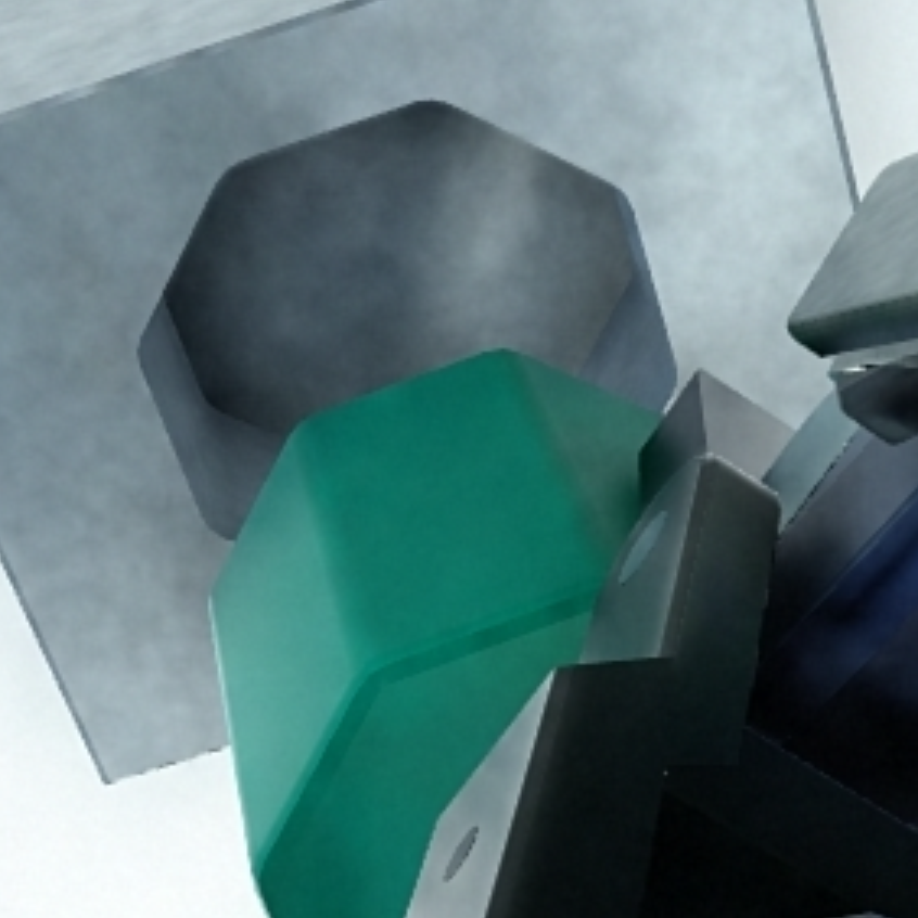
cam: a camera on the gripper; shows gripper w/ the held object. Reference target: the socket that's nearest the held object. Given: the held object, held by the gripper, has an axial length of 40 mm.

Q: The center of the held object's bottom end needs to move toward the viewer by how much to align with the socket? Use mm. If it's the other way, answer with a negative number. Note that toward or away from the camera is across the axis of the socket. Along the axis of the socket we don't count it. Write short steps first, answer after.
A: Leading end at [478, 598], socket at [413, 366]
Gap along the axis ≈ 16.4 mm
Pushed straight in, it lands at [460, 501]
Its miss has a component of 141.0 px away from the viewer
Scale that way ≈ 11.21 px/mm
Offset = 141.0 / 11.21 = 12.6 mm
=> 12.6
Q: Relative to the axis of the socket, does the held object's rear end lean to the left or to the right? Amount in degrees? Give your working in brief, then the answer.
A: Leading end at [478, 598]
10 mm back along its center line: [500, 658]
If it were straight, that would be at [491, 665]
The difference has a component of 10.4 px to the right
At about 13.65 px/mm, that's 10.4 / 13.65 = 0.8 mm
Its rear end leans asin(0.8 / 10) = 5° that way, so its leading end points to the left
=> right, 5°
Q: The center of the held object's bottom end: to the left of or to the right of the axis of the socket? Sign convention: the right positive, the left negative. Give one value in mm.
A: 1.7
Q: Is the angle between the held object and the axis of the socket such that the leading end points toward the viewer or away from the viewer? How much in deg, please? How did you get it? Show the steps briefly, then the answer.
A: If it were straight, the held object would be seen about 30° from end-on
It's seen about 28° from end-on
Its rear end leans 30 - 28 = 2° toward the viewer, so its leading end points away from the viewer
=> away, 2°
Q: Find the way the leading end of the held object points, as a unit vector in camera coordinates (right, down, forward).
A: [-0.17, -0.48, 0.86]
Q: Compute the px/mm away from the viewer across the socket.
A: 11.6
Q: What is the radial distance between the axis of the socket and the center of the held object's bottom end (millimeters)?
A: 12.7 mm
